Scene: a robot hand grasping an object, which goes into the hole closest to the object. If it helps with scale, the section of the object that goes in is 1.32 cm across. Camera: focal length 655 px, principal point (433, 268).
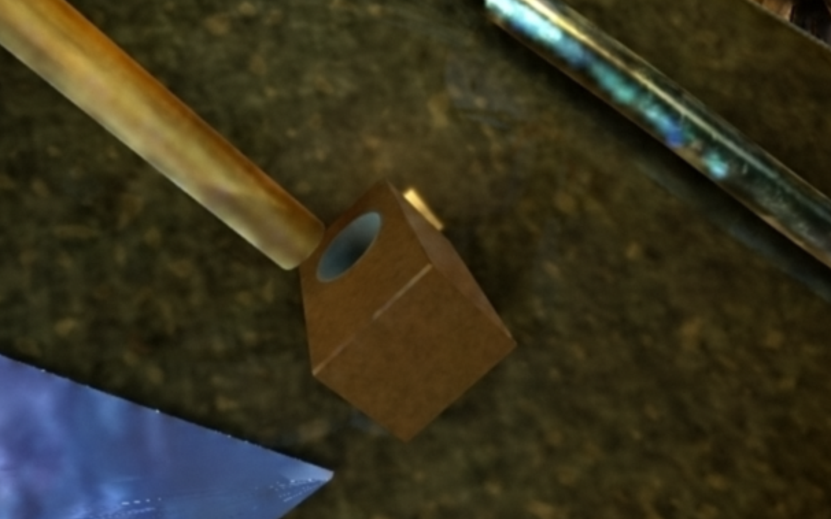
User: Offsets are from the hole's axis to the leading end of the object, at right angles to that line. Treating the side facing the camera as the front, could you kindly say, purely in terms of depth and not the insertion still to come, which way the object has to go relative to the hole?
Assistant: Toward the front

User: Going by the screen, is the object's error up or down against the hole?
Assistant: The error is down on the screen.
